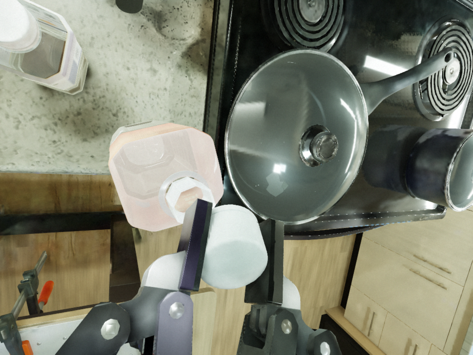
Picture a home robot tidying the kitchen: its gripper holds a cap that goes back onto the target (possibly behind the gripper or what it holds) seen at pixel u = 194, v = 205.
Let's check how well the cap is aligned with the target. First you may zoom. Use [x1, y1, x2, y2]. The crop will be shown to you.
[140, 140, 290, 290]
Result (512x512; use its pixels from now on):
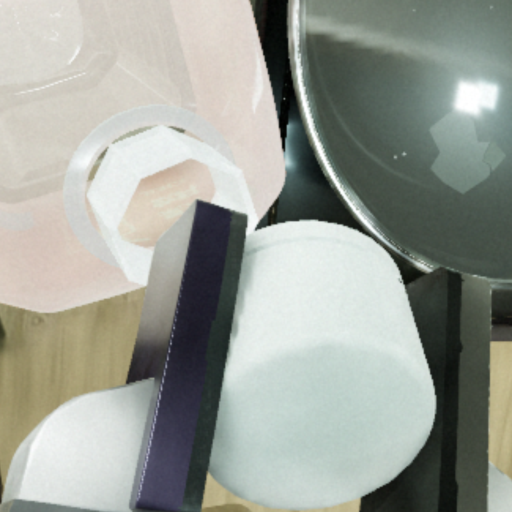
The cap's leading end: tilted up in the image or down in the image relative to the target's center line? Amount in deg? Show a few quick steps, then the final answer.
Leading end at [297, 309]
20 mm back along its center line: [316, 412]
If it were straight, that would be at [358, 374]
The difference has a component of 32.8 px down in the image
At about 7.09 px/mm, that's 32.8 / 7.09 = 4.6 mm
Its tail end leans asin(4.6 / 20) = 13° that way, so its leading end points up in the image
Answer: 13° up
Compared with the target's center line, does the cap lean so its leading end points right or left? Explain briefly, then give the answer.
Leading end at [297, 309]
20 mm back along its center line: [316, 412]
If it were straight, that would be at [358, 374]
The difference has a component of 39.4 px left
At about 7.39 px/mm, that's 39.4 / 7.39 = 5.3 mm
Its tail end leans asin(5.3 / 20) = 15° that way, so its leading end points right
Answer: right
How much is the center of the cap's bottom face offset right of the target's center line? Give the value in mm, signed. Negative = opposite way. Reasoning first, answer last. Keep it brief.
Leading end at [297, 309], target at [187, 224]
Gap along the axis ≈ 30.8 mm
Pushed straight on, it lands at [230, 238]
Its miss has a component of 42.5 px right
Scale that way ≈ 5.56 px/mm
Offset = 42.5 / 5.56 = 7.6 mm
Answer: 7.6
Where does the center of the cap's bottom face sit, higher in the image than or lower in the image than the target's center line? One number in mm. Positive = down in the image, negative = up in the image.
3.8
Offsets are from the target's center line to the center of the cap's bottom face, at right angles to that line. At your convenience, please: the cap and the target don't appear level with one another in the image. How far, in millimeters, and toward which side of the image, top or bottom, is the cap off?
Toward the bottom, 3.8 mm
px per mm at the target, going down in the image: 5.5
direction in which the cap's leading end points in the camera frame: [-0.15, -0.46, 0.87]
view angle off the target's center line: 25°
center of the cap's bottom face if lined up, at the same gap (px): [247, 295]
